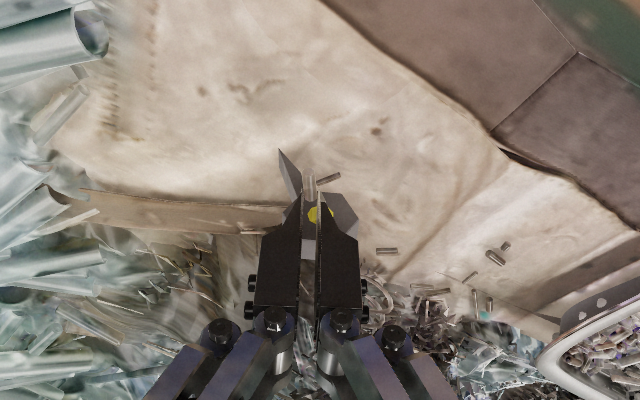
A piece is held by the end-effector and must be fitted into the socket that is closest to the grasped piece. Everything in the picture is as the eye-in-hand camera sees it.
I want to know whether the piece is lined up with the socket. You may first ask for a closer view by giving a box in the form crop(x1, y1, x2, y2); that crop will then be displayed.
crop(250, 130, 410, 290)
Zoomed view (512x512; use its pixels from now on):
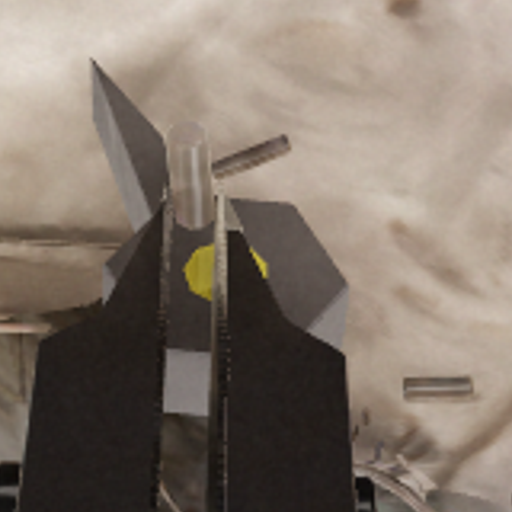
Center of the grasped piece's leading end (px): (195,218)
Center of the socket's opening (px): (226,272)
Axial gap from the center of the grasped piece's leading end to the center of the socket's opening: 19.9 mm
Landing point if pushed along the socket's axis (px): (192,336)
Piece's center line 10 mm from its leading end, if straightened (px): (197,152)
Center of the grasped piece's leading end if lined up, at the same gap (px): (231,154)

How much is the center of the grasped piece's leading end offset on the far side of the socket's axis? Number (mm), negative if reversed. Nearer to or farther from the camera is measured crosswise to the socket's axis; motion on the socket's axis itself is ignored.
-10.4

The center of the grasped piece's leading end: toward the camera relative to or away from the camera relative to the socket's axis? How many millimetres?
Toward, 10.4 mm

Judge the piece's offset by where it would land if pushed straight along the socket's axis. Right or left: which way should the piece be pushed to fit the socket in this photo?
It should be pushed to the right.

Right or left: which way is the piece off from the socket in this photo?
It's off to the left.

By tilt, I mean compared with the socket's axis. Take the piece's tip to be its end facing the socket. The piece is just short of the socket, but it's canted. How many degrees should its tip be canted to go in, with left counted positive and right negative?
+6.4°

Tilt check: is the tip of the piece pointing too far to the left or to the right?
right
